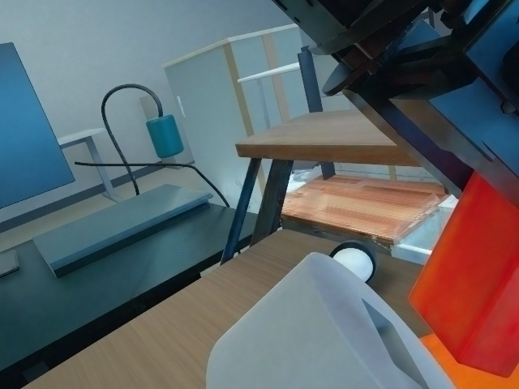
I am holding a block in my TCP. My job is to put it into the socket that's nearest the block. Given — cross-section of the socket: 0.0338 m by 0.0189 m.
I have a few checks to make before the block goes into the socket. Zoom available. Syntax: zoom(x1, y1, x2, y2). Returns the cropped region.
zoom(229, 99, 519, 389)
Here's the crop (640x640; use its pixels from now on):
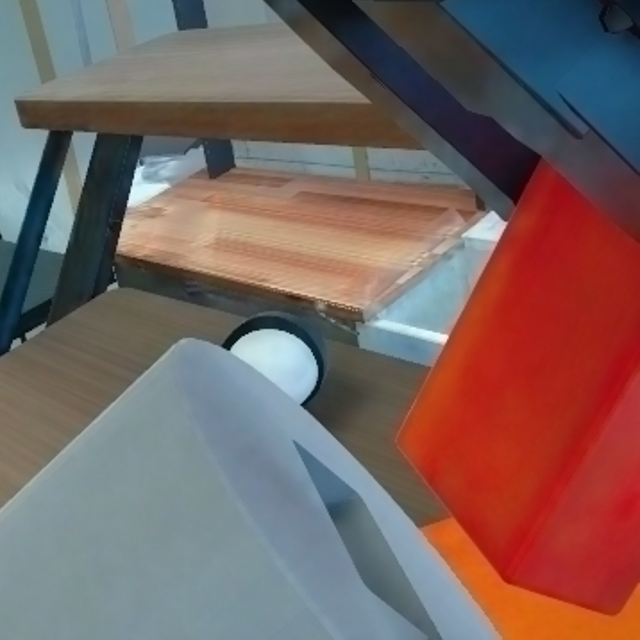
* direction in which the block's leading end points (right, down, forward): [-0.34, 0.91, 0.23]
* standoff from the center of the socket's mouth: 18 mm

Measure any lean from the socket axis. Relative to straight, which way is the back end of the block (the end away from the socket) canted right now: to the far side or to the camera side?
Camera side
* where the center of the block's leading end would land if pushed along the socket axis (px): (377,608)

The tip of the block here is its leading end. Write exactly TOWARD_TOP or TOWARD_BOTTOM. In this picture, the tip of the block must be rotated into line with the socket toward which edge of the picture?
TOWARD_TOP

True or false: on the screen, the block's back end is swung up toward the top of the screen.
True
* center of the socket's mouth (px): (362,534)

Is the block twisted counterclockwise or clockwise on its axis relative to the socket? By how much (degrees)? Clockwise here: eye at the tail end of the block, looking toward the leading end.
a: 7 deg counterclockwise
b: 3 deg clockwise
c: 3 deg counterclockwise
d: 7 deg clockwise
b

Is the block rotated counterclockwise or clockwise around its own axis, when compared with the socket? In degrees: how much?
clockwise, 3 deg
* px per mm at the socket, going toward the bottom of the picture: 7.3
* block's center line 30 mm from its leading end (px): (609,310)
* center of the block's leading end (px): (489,521)
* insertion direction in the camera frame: [-0.67, 0.70, 0.22]
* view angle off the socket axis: 77 deg

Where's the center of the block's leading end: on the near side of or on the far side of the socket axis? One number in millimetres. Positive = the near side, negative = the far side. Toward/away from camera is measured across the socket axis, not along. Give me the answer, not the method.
20

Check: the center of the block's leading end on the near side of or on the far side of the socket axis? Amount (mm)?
near side, 20 mm
